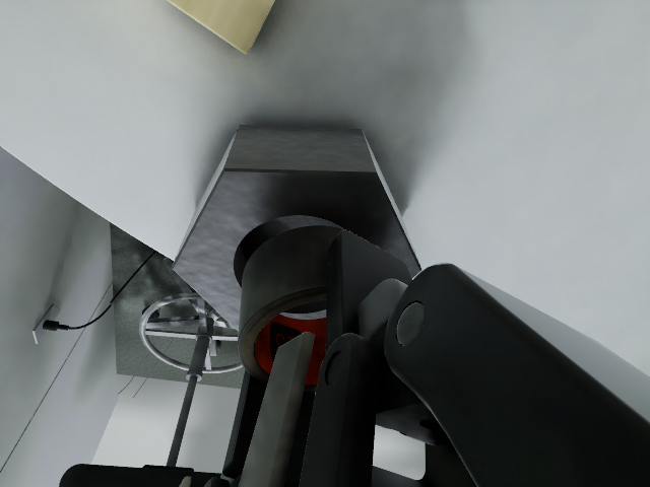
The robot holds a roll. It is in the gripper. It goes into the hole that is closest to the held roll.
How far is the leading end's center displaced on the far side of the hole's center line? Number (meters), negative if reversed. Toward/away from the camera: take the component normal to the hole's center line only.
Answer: -0.0037

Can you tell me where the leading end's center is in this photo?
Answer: (313, 281)

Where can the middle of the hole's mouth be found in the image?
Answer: (299, 269)

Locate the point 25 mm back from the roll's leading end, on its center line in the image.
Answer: (322, 344)

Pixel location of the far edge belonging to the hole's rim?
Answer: (300, 313)

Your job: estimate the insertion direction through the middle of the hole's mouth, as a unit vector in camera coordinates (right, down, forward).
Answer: [-0.05, -0.62, 0.79]

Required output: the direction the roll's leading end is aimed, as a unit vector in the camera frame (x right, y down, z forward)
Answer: [-0.13, -0.61, 0.78]

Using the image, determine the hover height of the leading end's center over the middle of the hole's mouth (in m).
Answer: 0.0100 m

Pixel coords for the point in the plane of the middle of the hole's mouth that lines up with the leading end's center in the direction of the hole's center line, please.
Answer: (312, 261)
